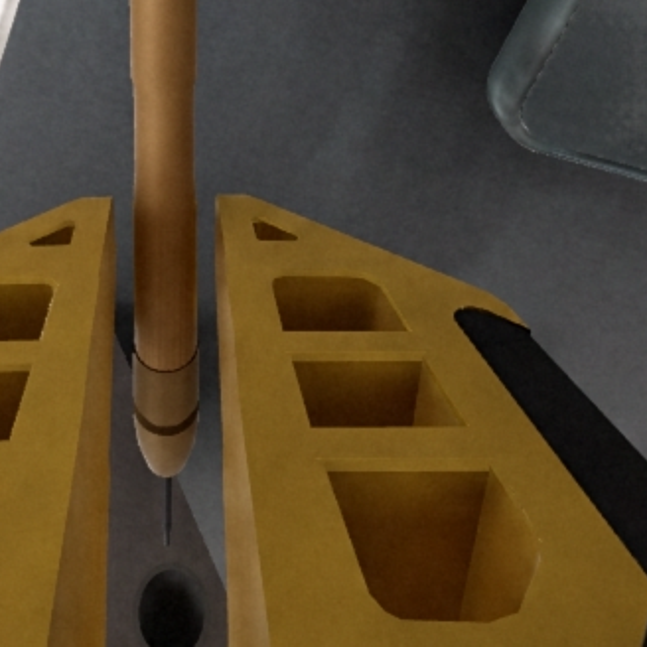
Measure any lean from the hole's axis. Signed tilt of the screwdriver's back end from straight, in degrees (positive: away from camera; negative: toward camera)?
+8.0°

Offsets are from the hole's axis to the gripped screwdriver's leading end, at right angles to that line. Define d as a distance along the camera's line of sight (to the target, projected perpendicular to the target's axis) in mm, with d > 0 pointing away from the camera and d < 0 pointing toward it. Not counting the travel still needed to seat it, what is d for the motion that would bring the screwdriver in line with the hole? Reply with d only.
-0.6

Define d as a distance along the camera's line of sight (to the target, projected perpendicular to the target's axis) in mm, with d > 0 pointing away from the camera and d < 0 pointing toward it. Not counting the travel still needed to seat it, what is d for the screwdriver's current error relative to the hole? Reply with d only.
0.6

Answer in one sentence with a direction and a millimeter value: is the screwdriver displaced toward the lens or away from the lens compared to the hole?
It is displaced 0.6 mm away from the lens.
